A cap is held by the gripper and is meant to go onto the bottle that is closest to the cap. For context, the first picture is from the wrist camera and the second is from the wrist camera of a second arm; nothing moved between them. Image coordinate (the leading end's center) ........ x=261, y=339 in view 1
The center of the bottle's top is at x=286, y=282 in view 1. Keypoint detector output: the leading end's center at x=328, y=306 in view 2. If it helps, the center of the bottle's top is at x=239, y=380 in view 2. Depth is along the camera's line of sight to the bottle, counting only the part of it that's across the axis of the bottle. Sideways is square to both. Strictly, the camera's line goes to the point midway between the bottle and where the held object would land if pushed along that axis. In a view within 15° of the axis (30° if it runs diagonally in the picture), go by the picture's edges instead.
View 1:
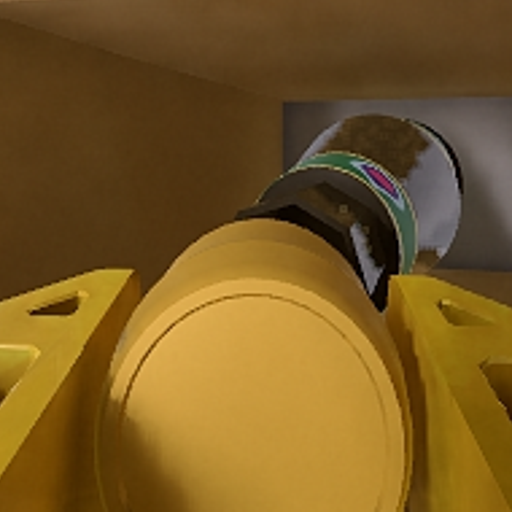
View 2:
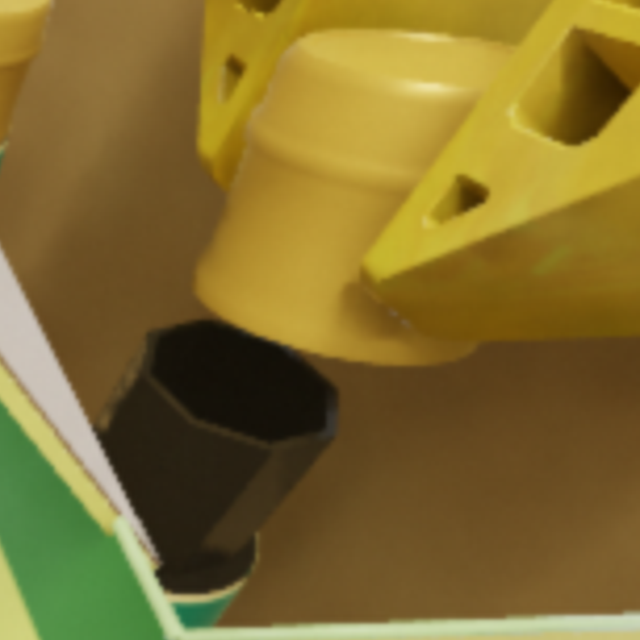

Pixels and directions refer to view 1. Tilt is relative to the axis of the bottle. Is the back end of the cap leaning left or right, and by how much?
Right, 14.3°
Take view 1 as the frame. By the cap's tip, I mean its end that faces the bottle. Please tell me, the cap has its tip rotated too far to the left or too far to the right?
Too far to the left.
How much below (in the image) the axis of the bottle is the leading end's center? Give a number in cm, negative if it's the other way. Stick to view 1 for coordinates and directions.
0.49
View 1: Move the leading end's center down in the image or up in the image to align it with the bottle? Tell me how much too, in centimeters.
Up, 0.49 cm
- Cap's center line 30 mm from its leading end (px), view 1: x=253, y=426
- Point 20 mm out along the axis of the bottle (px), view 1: x=253, y=312
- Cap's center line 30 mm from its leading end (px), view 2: x=424, y=89
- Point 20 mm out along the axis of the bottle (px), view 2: x=312, y=275
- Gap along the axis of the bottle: 1.47 cm
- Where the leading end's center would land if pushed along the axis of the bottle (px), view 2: x=273, y=382
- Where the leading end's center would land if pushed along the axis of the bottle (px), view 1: x=284, y=313
